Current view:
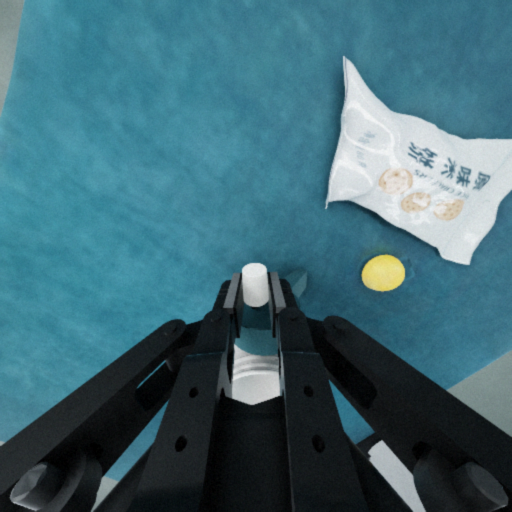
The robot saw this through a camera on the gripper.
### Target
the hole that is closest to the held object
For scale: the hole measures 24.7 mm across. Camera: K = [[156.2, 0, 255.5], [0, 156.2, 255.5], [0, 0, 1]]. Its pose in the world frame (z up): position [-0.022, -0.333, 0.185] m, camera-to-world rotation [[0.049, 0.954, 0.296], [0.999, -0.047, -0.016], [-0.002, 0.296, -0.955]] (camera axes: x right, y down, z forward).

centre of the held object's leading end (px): (256, 296)
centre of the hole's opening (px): (263, 302)
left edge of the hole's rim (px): (248, 302)
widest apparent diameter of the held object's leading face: 26 px
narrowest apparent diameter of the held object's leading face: 19 px
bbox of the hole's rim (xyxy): [248, 294, 277, 311]
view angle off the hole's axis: 56 degrees
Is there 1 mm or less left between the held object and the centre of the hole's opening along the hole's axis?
no
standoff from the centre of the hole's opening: 15 mm
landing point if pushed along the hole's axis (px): (257, 314)
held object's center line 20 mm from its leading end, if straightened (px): (254, 271)
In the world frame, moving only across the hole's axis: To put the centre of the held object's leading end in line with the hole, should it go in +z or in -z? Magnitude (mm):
-z, 16 mm
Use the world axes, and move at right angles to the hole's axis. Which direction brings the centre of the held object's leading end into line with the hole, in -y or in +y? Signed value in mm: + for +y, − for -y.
5
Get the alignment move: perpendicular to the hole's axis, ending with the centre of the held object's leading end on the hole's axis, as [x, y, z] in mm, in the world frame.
[0.0, 5.1, -15.8]
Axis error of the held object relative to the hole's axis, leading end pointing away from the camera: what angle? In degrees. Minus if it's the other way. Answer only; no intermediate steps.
13
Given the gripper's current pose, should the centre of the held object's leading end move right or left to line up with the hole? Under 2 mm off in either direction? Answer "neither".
right
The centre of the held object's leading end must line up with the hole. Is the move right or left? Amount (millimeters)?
right, 5 mm
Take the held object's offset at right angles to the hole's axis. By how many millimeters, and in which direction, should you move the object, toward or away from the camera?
16 mm away from the camera
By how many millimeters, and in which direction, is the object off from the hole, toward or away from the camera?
16 mm toward the camera
